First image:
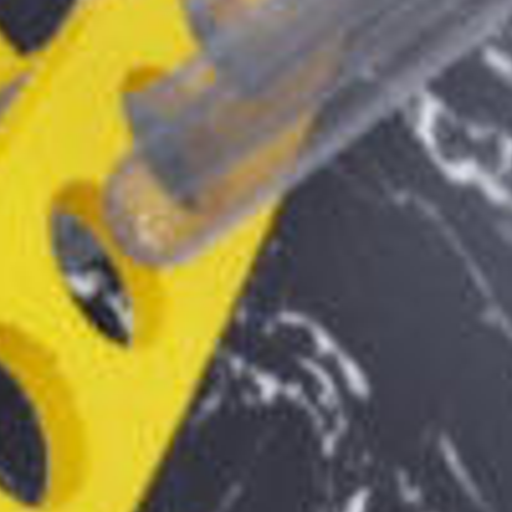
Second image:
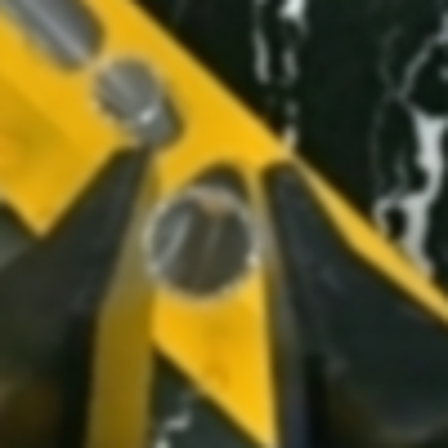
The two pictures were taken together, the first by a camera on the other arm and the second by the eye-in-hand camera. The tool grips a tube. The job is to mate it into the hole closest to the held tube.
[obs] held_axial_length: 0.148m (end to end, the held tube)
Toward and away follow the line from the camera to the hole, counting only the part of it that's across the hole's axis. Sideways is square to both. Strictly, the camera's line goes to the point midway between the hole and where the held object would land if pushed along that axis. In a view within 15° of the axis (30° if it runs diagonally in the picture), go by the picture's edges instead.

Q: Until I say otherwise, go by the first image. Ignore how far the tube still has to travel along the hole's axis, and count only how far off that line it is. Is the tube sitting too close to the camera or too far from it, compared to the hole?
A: Too far

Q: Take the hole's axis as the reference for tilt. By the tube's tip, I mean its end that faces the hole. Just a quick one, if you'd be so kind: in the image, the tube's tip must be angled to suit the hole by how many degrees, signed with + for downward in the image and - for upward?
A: -2°

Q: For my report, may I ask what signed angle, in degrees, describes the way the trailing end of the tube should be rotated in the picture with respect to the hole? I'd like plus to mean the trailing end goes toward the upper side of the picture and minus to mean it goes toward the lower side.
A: -2°

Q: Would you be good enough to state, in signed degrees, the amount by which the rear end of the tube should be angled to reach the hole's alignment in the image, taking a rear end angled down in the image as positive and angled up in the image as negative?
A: +2°

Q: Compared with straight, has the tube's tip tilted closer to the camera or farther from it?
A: Farther from the camera.

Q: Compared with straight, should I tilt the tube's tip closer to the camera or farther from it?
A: Closer to the camera.

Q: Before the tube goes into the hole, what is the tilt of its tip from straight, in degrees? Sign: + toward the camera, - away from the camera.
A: -2°

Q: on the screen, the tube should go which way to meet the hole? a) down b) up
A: a

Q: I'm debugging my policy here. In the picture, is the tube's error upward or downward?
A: Upward

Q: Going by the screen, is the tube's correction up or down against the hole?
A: The correction is down on the screen.
